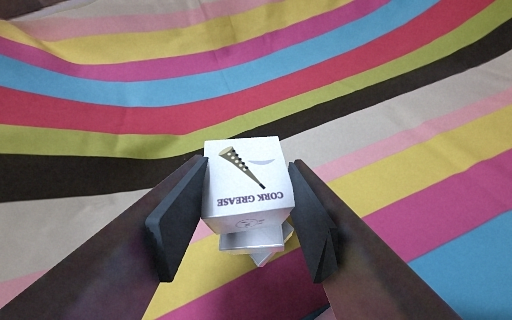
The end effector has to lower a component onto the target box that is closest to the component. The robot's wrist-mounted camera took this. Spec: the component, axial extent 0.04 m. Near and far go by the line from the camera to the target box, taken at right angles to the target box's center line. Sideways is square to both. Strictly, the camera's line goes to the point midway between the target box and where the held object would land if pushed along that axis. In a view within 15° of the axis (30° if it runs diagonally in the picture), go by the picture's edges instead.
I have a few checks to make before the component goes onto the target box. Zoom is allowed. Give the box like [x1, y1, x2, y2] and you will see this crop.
[170, 120, 320, 270]
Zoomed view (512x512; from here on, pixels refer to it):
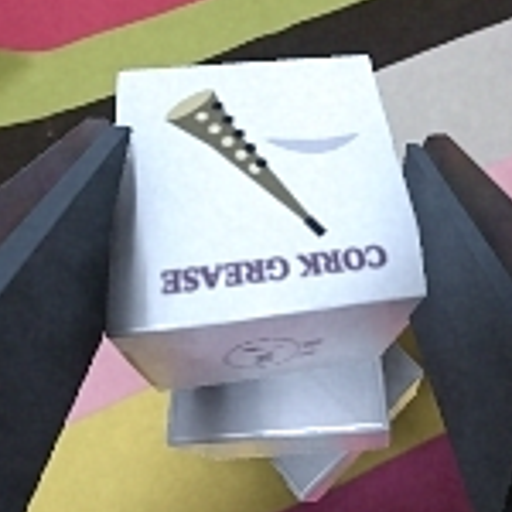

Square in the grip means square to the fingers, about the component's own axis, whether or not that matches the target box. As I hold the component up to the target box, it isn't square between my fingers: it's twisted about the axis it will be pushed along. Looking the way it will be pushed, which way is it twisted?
Counterclockwise

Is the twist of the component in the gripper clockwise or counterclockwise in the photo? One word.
counterclockwise

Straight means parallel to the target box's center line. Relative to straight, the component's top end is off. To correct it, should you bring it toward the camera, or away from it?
away

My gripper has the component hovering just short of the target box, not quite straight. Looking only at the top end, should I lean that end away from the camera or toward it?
Away from the camera.

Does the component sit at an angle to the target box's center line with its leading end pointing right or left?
Left

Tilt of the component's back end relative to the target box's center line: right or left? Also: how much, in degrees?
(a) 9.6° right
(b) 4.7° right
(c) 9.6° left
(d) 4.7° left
a

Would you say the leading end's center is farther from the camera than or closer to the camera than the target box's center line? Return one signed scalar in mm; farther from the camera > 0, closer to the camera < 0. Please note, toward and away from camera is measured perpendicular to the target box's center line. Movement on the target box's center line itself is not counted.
+6.7

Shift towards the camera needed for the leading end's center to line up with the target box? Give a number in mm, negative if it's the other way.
+6.7

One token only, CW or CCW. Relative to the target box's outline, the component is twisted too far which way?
CCW
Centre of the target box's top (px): [272, 309]
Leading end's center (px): [257, 271]
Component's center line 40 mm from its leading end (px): [259, 164]
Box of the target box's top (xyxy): [163, 197, 392, 447]
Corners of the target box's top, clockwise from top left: [182, 216], [360, 197], [392, 432], [163, 447]
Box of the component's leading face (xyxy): [156, 176, 376, 394]
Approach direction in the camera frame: [0.13, 0.57, 0.81]
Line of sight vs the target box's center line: 19.5°
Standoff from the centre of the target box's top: 4.3 mm
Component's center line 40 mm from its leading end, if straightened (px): [203, 164]
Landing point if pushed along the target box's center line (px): [261, 278]
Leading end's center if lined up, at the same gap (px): [269, 302]
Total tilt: 11.1°
